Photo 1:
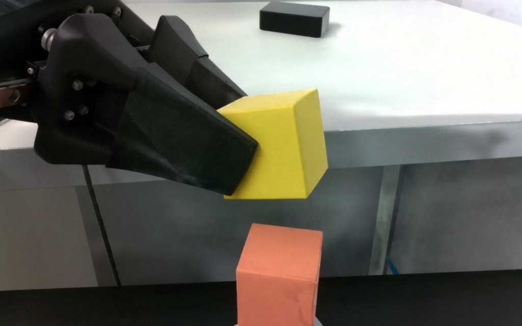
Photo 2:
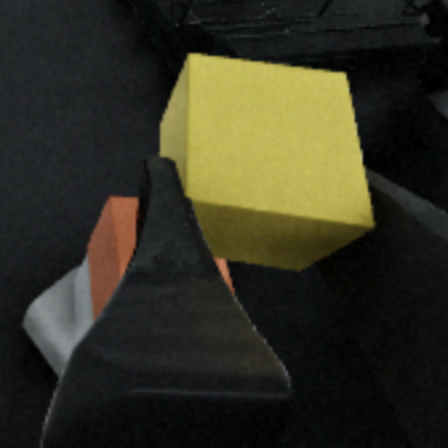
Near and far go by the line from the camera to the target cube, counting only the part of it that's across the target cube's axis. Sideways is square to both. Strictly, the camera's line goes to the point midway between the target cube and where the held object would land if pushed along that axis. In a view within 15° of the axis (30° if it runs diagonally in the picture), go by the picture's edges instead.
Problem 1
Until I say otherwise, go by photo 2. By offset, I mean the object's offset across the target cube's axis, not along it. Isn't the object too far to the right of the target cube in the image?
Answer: Yes

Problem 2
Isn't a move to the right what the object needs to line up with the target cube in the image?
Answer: No

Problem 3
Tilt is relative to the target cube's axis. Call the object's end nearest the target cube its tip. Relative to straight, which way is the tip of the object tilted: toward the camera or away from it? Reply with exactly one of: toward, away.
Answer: away

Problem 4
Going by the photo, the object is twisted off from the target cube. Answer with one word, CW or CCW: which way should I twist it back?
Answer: CCW

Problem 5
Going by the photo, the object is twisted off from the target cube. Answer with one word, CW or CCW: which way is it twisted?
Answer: CW

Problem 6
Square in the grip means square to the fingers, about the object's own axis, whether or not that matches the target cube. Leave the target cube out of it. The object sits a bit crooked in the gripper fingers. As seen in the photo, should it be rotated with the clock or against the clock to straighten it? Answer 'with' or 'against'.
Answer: against

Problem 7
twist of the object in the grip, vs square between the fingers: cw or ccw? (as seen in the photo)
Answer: cw

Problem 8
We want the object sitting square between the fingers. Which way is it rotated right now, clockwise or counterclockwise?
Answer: Right now it's rotated clockwise, by 7°.
